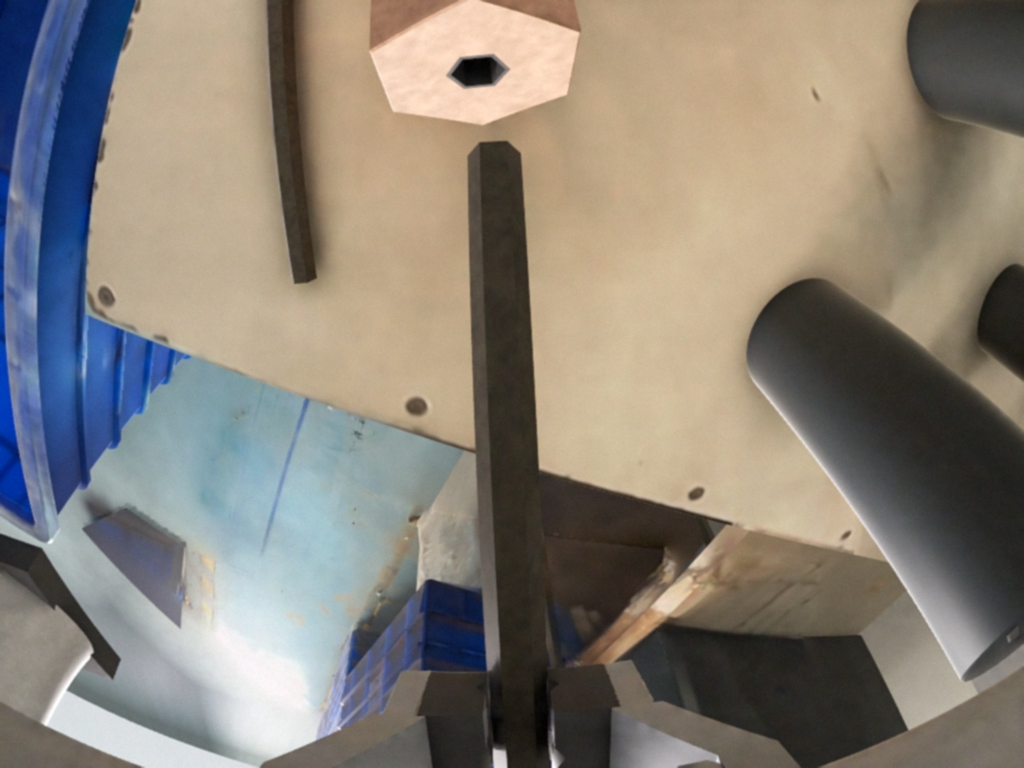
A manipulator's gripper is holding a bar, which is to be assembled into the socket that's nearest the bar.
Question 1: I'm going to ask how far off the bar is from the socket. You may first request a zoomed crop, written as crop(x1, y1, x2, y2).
crop(230, 0, 660, 430)
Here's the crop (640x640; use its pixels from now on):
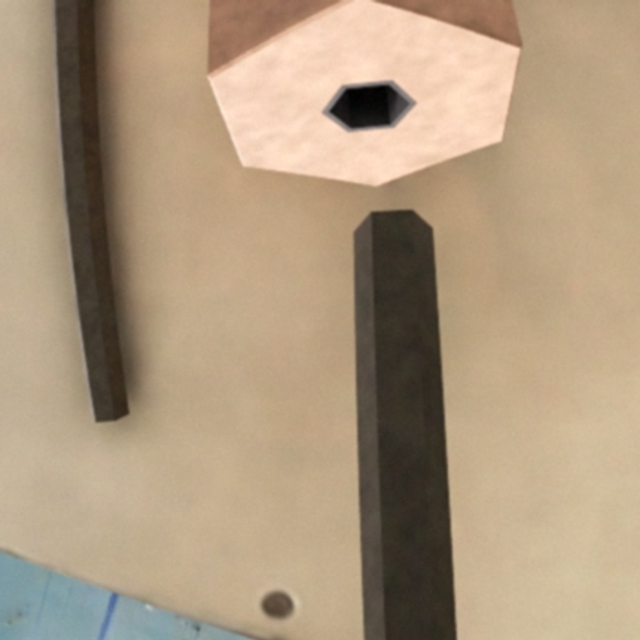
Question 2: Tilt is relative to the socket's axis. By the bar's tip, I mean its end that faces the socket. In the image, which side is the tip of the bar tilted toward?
Right
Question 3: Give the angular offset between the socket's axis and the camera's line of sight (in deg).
53
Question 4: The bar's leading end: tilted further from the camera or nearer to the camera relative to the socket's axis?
Further
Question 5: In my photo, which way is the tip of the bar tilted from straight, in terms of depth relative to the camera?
Away from the camera
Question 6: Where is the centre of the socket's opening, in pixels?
(369, 107)
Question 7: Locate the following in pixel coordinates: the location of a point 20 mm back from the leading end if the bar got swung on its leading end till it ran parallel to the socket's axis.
(409, 375)
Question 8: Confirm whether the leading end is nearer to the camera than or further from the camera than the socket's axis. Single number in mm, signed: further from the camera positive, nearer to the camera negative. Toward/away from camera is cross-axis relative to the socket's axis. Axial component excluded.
-5
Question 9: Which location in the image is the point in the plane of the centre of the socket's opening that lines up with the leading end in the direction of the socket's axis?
(377, 87)
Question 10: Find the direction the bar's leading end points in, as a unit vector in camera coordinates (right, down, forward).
[-0.05, -0.99, 0.14]
